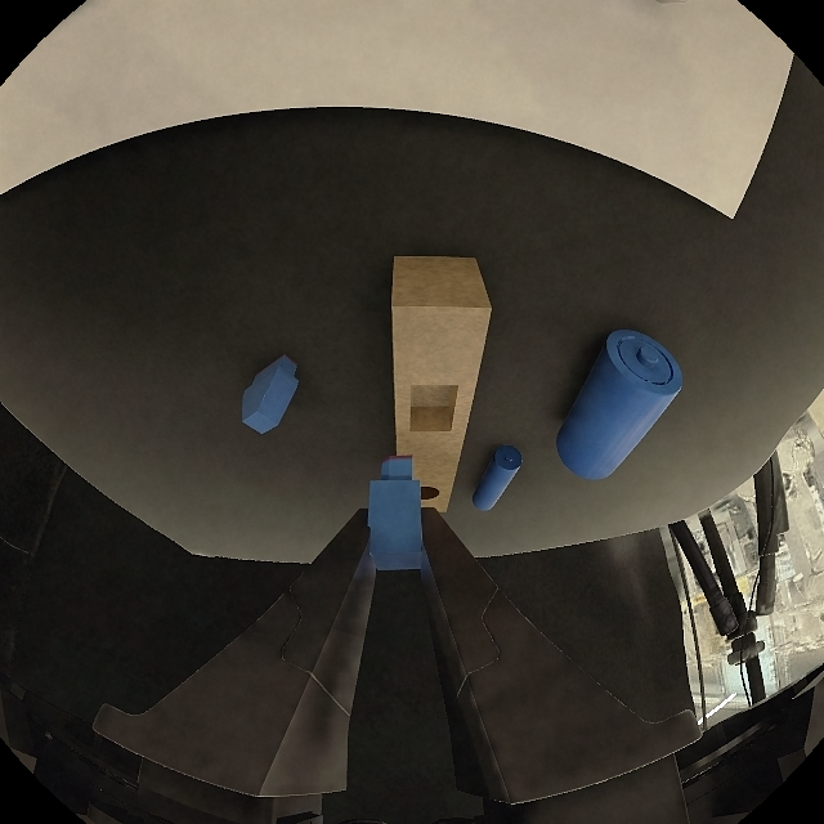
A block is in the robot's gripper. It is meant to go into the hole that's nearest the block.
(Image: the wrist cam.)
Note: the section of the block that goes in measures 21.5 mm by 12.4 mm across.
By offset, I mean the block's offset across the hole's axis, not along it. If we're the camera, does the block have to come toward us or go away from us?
toward us

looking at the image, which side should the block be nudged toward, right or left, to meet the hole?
right

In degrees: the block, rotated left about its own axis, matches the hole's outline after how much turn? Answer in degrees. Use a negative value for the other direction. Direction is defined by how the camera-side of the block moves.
-3

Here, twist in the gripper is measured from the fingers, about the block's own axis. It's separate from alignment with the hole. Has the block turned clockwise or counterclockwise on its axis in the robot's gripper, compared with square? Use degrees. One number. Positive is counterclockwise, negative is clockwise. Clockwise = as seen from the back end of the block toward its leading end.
+2

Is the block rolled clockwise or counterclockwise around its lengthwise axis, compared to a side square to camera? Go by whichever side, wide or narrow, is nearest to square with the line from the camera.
counterclockwise

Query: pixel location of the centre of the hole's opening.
(432, 410)

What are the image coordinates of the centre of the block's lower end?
(398, 469)

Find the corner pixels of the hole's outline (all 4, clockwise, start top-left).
(410, 385), (458, 385), (451, 431), (409, 431)

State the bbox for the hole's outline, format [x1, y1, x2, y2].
[409, 385, 458, 431]

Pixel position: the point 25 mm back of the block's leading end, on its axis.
(397, 555)

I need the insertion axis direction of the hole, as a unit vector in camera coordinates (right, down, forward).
[-0.01, -0.78, 0.62]

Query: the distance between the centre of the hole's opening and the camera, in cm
11.2 cm

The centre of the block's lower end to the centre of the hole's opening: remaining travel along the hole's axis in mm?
19.1 mm
